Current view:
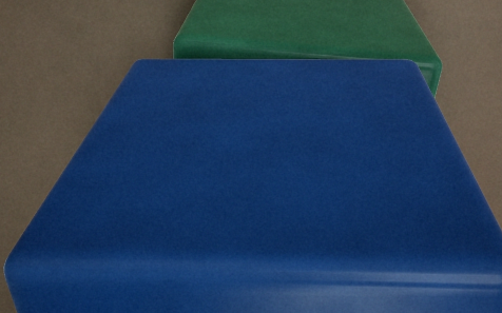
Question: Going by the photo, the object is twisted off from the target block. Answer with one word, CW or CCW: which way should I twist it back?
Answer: CW
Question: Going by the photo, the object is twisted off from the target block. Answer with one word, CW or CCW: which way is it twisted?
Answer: CCW
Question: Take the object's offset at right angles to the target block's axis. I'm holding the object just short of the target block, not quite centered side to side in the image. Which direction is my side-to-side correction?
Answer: Rightward.
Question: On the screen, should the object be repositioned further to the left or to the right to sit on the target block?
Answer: It should be repositioned further to the right.
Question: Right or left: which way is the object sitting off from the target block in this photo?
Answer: left
